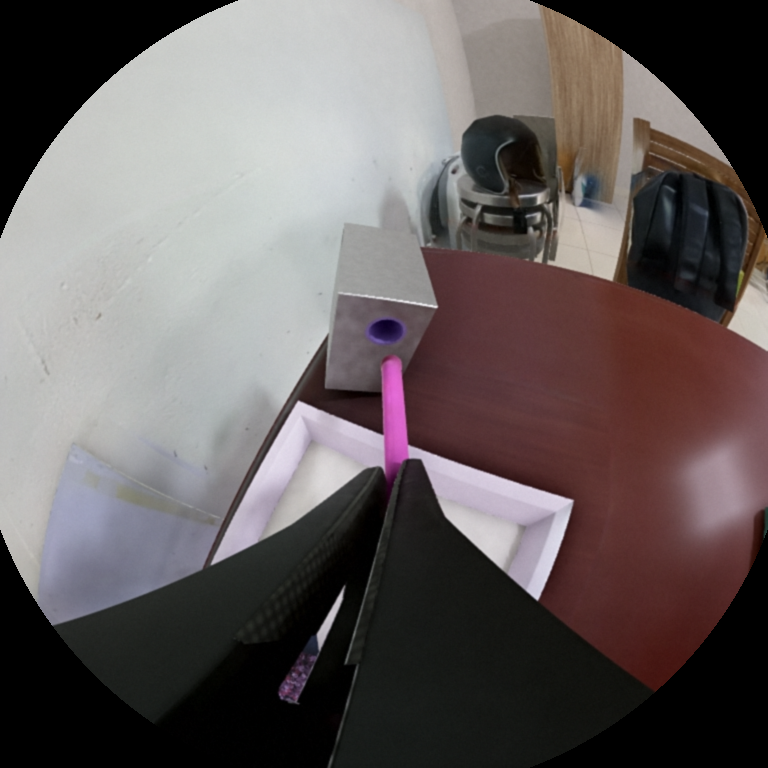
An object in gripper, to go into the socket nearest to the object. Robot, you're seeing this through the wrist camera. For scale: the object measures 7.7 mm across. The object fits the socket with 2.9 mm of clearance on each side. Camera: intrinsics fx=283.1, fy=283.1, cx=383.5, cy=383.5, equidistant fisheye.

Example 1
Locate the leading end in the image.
[390, 360]

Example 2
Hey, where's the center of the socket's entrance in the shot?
[386, 331]

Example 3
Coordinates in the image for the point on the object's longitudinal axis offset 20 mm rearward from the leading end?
[393, 403]

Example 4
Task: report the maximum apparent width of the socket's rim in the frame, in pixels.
35

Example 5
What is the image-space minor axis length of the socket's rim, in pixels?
24

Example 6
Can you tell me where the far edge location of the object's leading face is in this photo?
[391, 367]

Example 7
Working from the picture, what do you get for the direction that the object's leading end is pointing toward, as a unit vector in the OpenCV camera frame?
[-0.03, -0.77, 0.64]

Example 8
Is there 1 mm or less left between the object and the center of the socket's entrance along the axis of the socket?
No

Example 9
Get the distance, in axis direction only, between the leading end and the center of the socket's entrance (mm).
10.1

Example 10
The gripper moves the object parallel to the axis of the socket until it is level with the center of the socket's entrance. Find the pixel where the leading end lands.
[388, 340]

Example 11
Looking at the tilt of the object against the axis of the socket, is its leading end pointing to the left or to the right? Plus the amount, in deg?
1.4 degrees right

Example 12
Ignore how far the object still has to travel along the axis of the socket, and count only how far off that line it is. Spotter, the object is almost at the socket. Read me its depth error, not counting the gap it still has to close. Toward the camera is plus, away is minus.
-5.1 mm

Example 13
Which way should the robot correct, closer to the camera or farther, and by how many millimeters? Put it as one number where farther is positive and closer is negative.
-5.1 mm

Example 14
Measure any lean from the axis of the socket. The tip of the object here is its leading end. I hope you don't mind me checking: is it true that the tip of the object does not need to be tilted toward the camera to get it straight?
No
